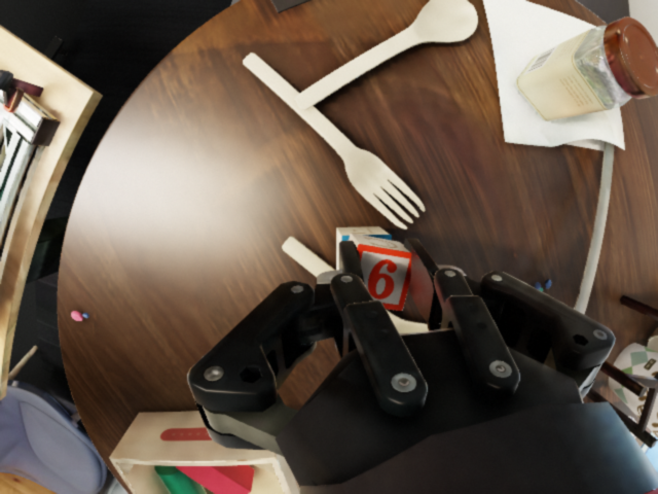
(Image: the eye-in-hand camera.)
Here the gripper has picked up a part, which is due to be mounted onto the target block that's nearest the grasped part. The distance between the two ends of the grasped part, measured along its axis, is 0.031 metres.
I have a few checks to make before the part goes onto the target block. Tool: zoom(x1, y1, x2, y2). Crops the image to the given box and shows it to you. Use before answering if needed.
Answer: zoom(290, 220, 410, 340)
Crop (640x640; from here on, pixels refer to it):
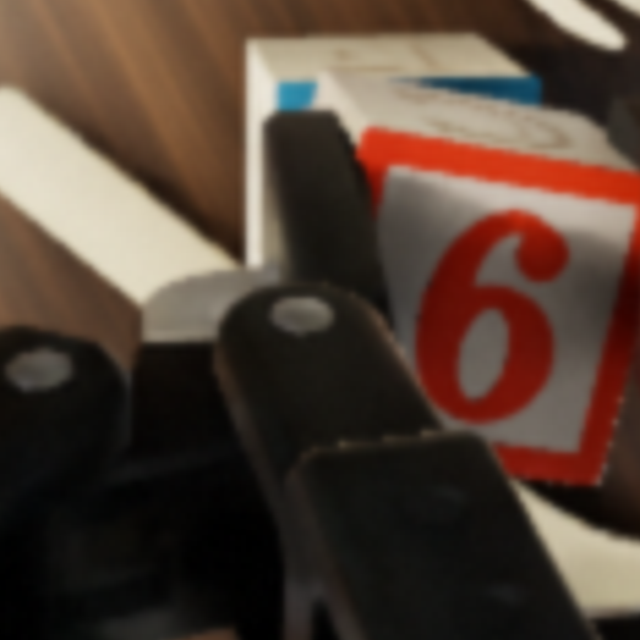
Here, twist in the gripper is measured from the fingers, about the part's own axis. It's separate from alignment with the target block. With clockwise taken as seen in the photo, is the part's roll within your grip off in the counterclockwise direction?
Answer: No
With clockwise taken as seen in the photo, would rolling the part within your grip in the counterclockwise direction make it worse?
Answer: No
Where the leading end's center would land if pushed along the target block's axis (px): (419, 219)
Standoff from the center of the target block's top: 4.5 mm
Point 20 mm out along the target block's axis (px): (437, 257)
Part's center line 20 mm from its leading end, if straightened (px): (461, 278)
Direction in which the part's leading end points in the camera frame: [-0.05, -0.20, 0.98]
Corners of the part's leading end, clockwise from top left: (319, 66), (585, 114), (525, 382), (265, 342)
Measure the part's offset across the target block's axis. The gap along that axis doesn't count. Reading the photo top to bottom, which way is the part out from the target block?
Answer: Toward the bottom
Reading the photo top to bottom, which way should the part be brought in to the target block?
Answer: Toward the top
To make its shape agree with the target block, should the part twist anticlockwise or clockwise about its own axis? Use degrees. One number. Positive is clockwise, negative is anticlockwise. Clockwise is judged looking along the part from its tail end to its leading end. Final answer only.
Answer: -11
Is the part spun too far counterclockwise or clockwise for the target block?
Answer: Clockwise
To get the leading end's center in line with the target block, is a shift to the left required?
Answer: Yes
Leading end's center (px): (426, 229)
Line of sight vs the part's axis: 17°
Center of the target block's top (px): (405, 210)
